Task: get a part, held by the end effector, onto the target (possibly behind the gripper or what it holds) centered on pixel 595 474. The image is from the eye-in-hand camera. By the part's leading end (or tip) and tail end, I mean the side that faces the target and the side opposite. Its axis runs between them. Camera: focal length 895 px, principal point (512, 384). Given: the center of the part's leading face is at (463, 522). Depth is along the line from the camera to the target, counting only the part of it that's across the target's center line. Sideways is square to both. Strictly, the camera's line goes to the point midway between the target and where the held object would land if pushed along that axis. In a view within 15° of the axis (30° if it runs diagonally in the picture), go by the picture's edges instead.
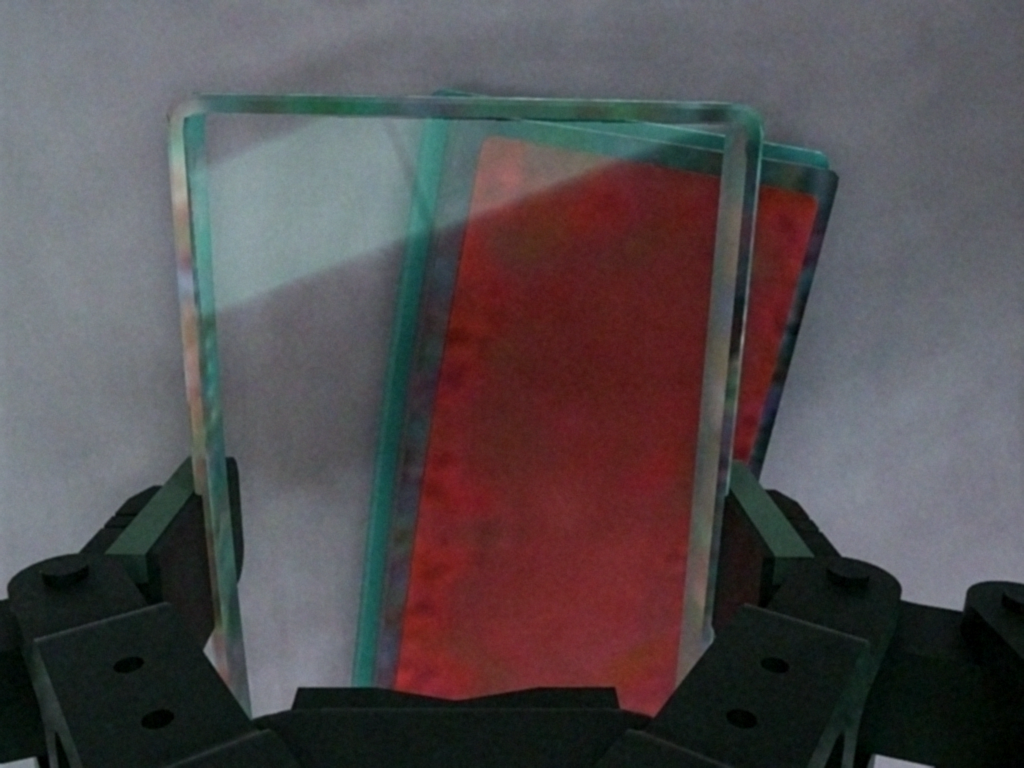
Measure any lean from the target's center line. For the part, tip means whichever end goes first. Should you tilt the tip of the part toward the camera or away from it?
toward

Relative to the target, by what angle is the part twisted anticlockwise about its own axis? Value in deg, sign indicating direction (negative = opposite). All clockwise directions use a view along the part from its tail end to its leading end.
9

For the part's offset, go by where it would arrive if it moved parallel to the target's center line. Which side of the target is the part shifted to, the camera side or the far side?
The camera side, 17.5 mm.

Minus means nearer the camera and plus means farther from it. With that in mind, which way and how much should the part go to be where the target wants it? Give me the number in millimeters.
+17.5 mm

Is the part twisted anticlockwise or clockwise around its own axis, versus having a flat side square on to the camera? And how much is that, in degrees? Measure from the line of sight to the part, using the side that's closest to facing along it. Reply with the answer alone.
1° anticlockwise

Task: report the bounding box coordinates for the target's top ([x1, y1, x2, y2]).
[362, 104, 852, 745]

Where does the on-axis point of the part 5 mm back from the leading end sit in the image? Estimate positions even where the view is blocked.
(463, 537)

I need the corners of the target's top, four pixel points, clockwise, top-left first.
(462, 104), (852, 175), (688, 734), (362, 745)

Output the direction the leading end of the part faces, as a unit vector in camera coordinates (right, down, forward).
[-0.04, -0.32, 0.95]

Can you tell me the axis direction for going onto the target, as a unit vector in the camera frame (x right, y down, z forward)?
[-0.25, -0.35, 0.91]

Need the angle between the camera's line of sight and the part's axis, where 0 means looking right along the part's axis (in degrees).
28

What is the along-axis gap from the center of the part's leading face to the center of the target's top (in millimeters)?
19.6

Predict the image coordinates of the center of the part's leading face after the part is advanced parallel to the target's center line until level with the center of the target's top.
(441, 468)

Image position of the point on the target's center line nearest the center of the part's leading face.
(633, 525)

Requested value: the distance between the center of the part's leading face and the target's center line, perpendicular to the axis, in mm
29.5

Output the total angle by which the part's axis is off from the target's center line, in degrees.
12
